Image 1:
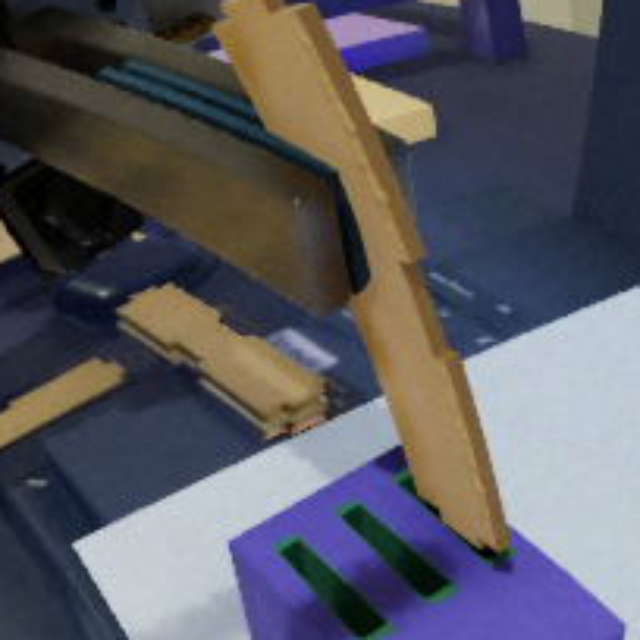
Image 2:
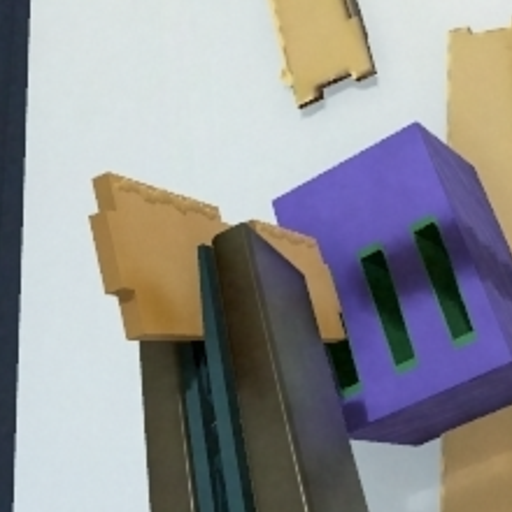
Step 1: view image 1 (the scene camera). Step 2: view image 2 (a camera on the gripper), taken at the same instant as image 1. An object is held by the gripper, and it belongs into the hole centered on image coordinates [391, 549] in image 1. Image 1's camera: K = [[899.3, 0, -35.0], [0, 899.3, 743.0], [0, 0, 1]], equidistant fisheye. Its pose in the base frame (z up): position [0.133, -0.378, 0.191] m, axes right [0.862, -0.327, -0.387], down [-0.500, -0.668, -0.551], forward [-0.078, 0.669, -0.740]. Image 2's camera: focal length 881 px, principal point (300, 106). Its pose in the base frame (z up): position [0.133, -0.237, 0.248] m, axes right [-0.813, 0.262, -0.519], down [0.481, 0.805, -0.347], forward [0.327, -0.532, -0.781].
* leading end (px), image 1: (466, 531)
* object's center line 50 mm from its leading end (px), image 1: (364, 235)
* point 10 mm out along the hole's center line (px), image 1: (387, 502)
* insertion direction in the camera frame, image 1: [0.39, 0.55, 0.74]
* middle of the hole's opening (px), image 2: (388, 305)
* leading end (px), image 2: (329, 290)
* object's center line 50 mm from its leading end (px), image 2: (224, 272)
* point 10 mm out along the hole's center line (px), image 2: (365, 296)
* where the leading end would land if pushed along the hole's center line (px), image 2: (336, 293)
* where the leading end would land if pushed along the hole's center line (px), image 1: (466, 545)
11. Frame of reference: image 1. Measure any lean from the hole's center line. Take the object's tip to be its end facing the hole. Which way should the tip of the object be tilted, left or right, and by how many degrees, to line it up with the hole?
Left, 12.7 degrees
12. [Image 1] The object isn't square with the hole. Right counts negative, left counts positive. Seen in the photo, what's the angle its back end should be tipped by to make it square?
-12.7°
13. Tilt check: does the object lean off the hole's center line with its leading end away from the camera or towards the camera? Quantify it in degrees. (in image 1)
towards, 3.8 degrees
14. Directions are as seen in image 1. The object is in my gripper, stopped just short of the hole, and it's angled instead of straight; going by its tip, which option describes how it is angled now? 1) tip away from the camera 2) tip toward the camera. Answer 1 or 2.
2
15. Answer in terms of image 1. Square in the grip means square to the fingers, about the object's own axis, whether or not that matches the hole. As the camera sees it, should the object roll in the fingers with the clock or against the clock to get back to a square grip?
against the clock
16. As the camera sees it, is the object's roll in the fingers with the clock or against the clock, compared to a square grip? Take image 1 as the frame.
with the clock
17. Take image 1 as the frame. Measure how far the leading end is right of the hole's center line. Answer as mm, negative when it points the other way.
12.3
